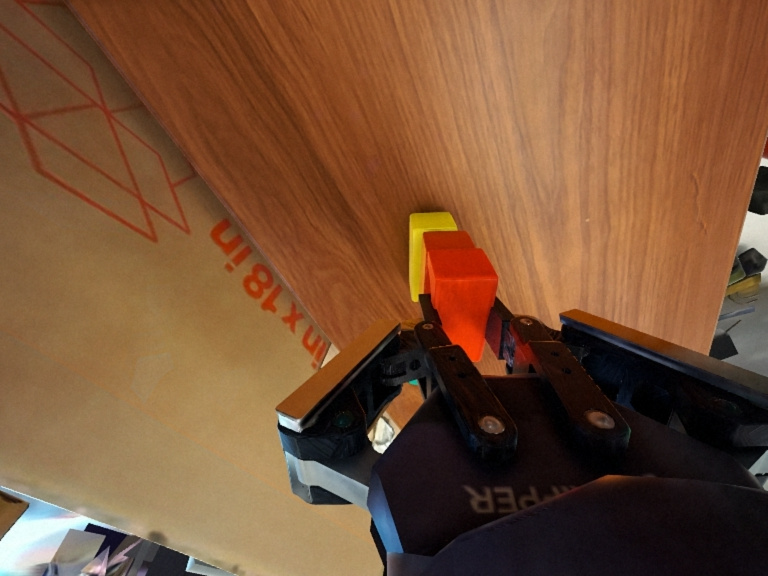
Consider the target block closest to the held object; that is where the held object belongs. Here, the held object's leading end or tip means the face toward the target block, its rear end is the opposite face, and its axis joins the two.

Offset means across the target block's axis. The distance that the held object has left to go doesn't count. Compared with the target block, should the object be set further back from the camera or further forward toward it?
Further back

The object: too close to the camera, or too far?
Too close

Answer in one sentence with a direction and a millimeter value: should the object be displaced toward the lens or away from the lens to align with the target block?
It should be displaced 3.4 mm away from the lens.

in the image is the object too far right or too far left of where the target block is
too far right

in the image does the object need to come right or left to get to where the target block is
left
